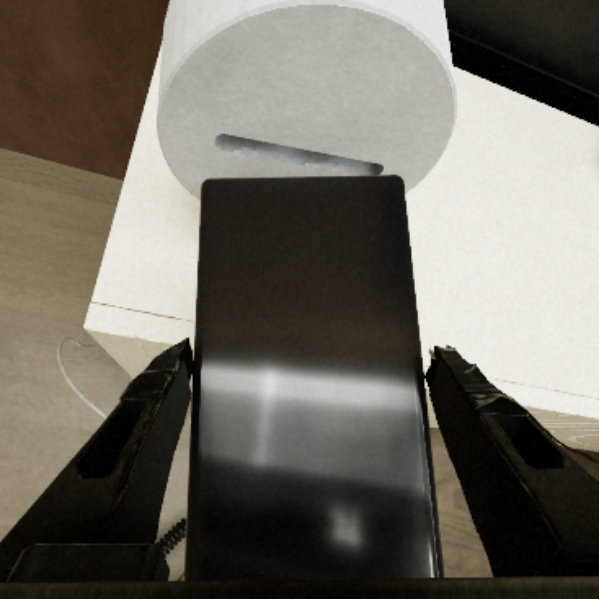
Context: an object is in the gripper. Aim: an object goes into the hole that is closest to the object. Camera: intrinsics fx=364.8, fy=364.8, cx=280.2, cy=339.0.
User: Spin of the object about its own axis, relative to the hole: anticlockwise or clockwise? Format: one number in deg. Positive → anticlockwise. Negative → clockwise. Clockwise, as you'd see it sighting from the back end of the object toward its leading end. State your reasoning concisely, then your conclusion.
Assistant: Across its leading end, its midline runs from [204, 180] to [399, 177]
Matched to the hole, that would run from [202, 161] to [388, 193]
So it's rolled about 16° anticlockwise
Answer: 16
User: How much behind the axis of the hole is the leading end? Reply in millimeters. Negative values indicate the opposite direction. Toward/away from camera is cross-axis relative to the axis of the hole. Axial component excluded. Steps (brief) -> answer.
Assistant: Leading end at [302, 179], hole at [303, 157]
Gap along the axis ≈ 24.0 mm
Pushed straight in, it lands at [300, 125]
Its miss has a component of 32.1 px toward the viewer
Scale that way ≈ 1.8 px/mm
Offset = 32.1 / 1.8 = 17.8 mm
Answer: -17.8
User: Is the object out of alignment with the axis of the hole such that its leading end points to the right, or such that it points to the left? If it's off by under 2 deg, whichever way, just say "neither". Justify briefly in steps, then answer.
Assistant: Leading end at [302, 179]
50 mm back along its center line: [305, 304]
If it were straight, that would be at [305, 305]
The difference has a component of 0.2 px to the right
At about 2.89 px/mm, that's 0.2 / 2.89 = 0.1 mm
Its back end leans asin(0.1 / 50) = 0° that way
Answer: neither
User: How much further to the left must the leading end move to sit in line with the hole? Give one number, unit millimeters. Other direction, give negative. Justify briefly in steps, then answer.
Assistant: Leading end at [302, 179], hole at [303, 157]
Gap along the axis ≈ 24.0 mm
Pushed straight in, it lands at [300, 125]
Its miss has a component of 2.0 px to the left
Scale that way ≈ 2.41 px/mm
Offset = 2.0 / 2.41 = 0.8 mm
Answer: -0.8
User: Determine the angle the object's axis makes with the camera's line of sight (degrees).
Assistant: 53 deg
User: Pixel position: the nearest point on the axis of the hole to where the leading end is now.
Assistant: [304, 206]
